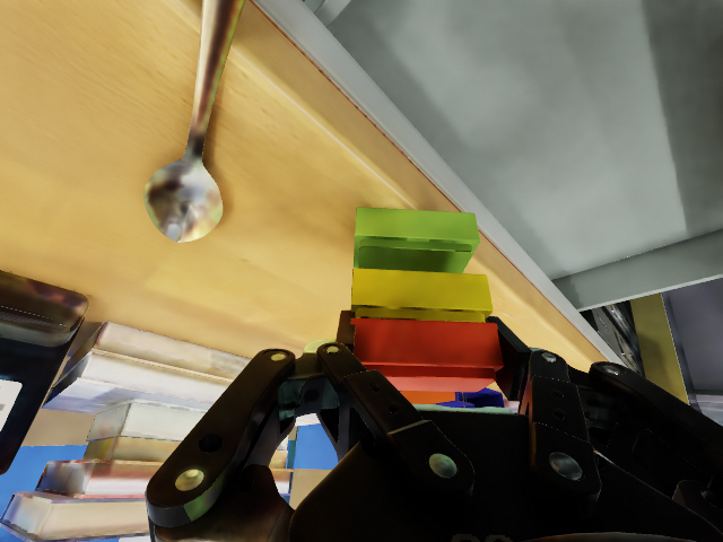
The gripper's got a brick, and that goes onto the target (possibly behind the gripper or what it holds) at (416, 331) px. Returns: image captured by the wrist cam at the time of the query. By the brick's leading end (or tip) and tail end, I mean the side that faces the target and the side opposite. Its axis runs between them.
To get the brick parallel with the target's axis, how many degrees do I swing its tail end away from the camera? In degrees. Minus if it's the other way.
-1

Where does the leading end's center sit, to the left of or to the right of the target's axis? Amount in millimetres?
Right, 0.3 mm

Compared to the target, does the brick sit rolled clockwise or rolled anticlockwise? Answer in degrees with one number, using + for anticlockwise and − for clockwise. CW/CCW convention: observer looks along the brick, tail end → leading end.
0

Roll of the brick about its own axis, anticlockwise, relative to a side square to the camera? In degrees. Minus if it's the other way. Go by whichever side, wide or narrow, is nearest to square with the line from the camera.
-12

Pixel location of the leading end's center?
(417, 332)

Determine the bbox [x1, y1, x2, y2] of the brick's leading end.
[349, 317, 497, 345]

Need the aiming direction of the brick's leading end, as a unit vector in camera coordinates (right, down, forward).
[0.02, -0.86, 0.51]

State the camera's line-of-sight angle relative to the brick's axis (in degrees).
70 deg

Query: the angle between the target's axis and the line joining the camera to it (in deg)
69 deg

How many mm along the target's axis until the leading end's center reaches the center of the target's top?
0.9 mm

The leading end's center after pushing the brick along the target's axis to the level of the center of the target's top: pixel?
(417, 331)
